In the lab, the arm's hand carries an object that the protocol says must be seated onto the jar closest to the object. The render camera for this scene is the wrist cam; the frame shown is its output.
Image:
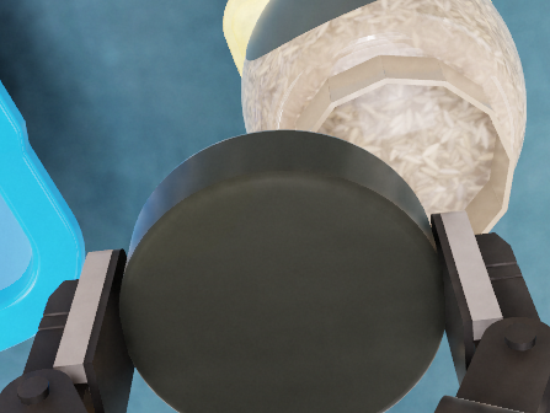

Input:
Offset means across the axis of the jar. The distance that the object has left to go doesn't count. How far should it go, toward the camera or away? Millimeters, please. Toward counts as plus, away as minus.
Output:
-10 mm

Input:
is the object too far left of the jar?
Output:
yes

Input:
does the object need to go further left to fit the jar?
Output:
no

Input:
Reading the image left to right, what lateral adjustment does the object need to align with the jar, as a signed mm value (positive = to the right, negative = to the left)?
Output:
+30 mm
